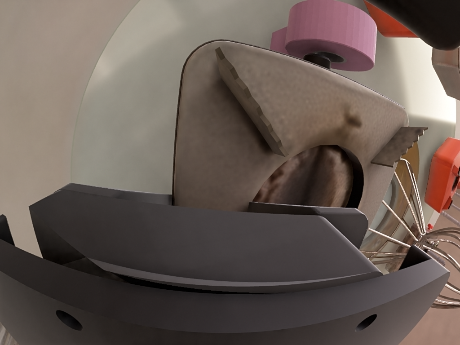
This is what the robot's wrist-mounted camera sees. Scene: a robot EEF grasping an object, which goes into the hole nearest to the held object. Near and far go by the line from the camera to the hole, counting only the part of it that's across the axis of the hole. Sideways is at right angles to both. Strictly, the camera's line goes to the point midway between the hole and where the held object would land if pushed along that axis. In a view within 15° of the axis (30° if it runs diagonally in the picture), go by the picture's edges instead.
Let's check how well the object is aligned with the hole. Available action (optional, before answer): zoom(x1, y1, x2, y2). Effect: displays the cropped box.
zoom(240, 20, 370, 150)
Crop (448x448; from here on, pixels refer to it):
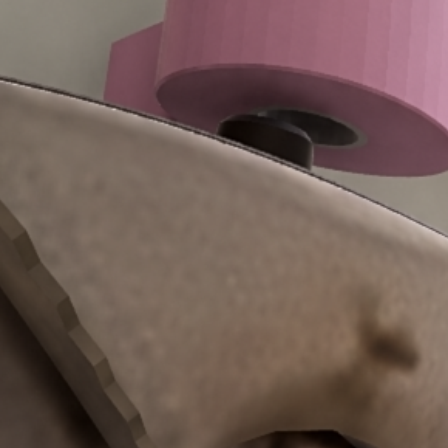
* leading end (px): [267, 126]
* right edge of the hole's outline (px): [358, 140]
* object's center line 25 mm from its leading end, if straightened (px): [249, 242]
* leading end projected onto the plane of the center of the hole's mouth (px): [269, 108]
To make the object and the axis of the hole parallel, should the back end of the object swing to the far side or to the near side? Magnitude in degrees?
3° to the near side
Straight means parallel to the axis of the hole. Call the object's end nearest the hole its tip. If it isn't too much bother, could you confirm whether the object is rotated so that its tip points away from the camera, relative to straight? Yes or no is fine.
No
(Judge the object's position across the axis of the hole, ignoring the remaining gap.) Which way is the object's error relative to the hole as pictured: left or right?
Left
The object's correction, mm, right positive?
8 mm
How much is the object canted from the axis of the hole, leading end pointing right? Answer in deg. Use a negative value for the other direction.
1
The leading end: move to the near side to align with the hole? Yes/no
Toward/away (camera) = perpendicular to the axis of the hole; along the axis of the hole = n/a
no
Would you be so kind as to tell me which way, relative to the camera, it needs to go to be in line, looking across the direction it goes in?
Away from the camera
